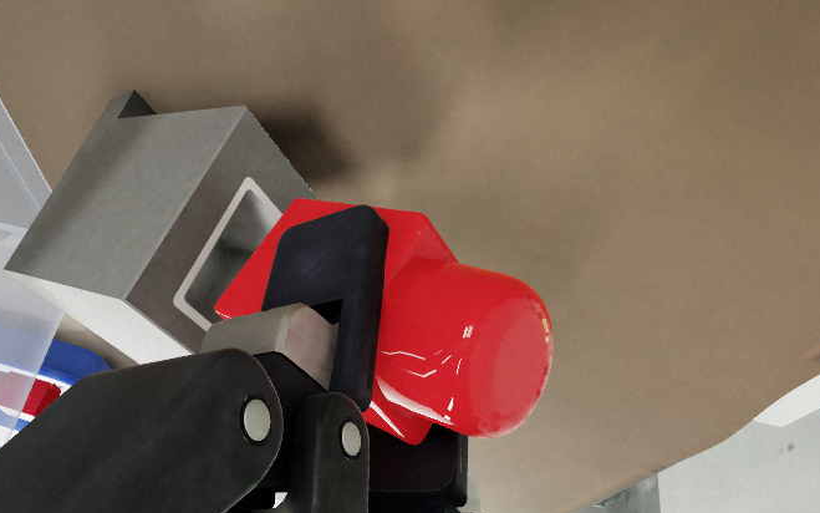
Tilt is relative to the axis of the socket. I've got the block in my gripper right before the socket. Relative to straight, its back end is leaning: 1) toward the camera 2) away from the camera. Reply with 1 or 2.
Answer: 1

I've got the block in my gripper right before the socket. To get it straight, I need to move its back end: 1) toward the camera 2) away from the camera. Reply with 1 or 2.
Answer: 2

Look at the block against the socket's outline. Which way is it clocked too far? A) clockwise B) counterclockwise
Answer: A

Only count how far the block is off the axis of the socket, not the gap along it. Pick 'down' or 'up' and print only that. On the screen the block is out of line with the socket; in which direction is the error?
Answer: down

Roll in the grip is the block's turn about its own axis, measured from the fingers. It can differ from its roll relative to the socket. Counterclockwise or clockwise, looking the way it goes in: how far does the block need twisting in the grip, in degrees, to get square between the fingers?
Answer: counterclockwise, 2 degrees

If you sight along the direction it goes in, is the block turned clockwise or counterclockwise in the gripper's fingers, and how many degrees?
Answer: Clockwise, 2 degrees

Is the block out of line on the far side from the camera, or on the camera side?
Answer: On the camera side, 3.7 mm.

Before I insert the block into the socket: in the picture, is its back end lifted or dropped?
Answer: Dropped
